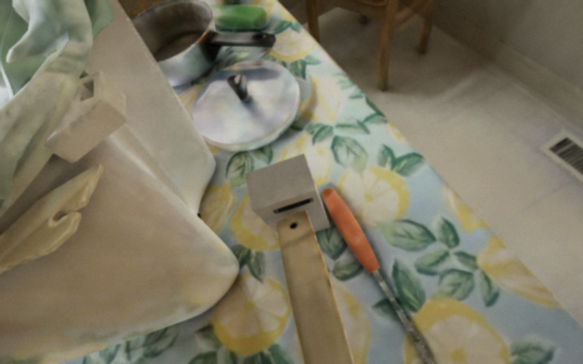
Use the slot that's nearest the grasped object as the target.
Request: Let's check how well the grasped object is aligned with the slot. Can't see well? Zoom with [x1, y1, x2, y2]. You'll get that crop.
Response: [200, 140, 380, 320]
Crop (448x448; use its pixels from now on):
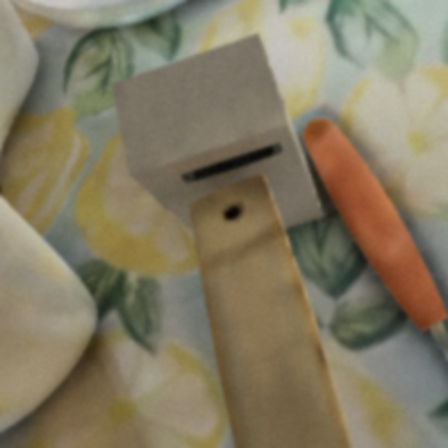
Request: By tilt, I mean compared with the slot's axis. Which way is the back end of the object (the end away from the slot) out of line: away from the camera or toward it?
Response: Toward it
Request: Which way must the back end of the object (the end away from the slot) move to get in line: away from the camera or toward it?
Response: Away from the camera
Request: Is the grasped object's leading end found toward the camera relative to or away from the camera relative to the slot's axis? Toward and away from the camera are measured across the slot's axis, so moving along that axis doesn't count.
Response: Away
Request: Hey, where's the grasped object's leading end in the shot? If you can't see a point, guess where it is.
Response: x=227, y=192
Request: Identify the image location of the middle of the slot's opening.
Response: x=232, y=163
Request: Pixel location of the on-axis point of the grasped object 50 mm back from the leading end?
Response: x=260, y=317
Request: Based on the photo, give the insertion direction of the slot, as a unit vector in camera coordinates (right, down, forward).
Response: [-0.24, -0.85, 0.47]
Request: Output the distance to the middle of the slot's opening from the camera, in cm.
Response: 21.4 cm
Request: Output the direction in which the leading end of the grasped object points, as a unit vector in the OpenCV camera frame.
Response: [-0.18, -0.55, 0.81]
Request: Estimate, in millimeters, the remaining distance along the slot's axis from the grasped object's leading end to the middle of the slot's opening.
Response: 6.2 mm
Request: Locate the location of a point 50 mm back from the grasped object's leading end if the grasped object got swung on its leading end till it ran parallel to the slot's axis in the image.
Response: x=268, y=349
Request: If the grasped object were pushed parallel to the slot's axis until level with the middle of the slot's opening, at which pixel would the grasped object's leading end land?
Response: x=222, y=174
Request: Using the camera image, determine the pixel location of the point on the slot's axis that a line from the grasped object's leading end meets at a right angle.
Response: x=237, y=181
